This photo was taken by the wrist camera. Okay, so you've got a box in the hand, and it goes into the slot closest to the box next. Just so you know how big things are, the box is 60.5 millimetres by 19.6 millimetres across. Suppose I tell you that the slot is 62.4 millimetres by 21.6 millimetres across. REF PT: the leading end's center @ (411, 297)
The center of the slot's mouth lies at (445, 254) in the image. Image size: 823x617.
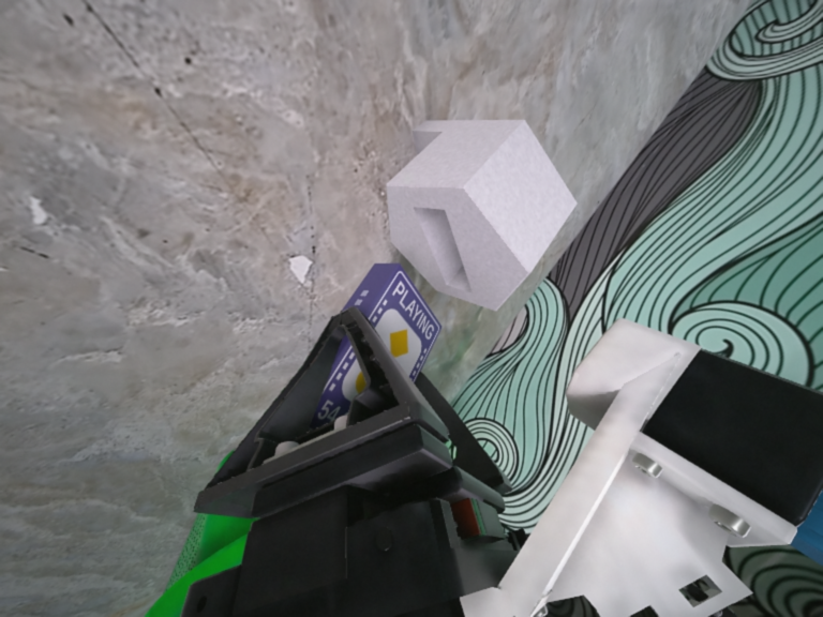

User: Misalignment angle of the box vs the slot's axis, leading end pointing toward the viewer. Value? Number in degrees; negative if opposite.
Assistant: -7.8

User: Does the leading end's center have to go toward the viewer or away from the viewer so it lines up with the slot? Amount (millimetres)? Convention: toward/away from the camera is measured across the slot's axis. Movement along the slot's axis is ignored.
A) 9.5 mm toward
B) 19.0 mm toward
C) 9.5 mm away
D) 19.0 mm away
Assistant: B

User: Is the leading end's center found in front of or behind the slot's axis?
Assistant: behind

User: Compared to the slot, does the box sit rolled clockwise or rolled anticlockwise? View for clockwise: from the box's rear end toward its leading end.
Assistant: anticlockwise

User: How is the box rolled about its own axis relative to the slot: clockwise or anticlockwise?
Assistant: anticlockwise

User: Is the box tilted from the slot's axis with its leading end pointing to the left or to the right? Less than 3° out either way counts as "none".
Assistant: left

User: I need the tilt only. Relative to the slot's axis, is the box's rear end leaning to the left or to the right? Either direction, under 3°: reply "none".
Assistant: right
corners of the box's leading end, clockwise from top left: (374, 262), (399, 262), (442, 326), (419, 322)
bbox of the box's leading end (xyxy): [374, 262, 442, 326]
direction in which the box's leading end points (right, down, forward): [0.44, -0.79, 0.43]
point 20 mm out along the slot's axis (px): (425, 278)
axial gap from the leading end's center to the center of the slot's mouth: 27.5 mm
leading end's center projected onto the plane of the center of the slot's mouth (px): (436, 267)
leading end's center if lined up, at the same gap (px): (417, 287)
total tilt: 11.8°
